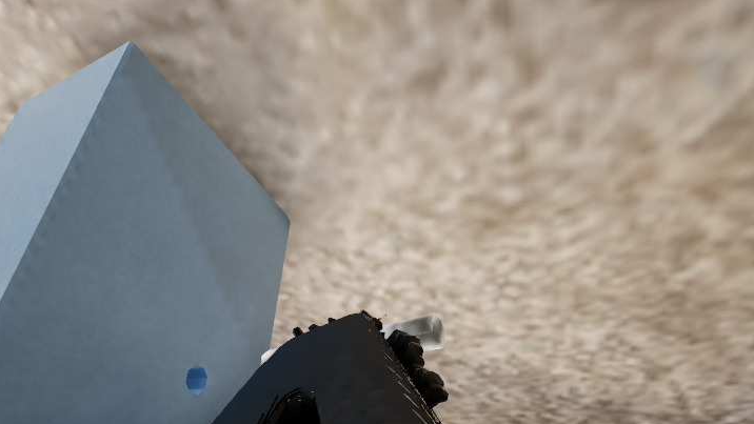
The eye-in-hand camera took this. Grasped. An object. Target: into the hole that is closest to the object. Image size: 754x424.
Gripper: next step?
Tilt the object's tail end 6 degrees down in the image and 6 degrees away from the camera, pivoting on its leading end. Move the object 2.1 mm down in the image and 0.7 mm away from the camera. Then push it straight in.

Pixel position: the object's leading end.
(268, 364)

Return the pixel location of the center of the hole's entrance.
(196, 379)

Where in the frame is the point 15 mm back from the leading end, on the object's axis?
(344, 349)

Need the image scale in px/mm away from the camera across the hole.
4.0

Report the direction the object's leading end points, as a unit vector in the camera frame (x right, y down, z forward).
[-0.84, 0.23, 0.49]

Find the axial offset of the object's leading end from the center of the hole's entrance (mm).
16.8

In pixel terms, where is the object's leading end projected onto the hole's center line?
(271, 376)

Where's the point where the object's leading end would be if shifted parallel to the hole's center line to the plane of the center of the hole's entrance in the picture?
(194, 368)
